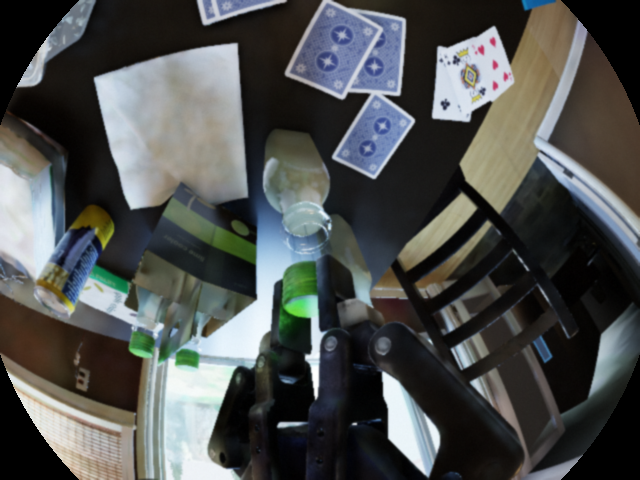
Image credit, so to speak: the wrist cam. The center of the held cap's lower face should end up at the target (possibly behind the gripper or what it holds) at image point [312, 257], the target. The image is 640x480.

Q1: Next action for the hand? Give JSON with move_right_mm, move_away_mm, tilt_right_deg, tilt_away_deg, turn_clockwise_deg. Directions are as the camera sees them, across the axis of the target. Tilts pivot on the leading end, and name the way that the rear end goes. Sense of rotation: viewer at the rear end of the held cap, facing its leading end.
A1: {"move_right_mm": 3.6, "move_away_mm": -9.4, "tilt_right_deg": 7, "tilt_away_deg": -3, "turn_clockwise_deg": 0}
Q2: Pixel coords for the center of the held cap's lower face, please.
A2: [308, 276]
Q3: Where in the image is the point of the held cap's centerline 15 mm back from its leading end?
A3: [309, 302]
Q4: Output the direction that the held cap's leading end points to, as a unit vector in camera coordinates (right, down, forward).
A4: [-0.06, -0.72, 0.69]
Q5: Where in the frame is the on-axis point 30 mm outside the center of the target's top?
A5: [323, 310]
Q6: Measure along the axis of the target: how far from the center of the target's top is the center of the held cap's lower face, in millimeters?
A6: 3.5 mm
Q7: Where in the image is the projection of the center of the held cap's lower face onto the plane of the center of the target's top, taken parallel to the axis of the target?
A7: [307, 270]
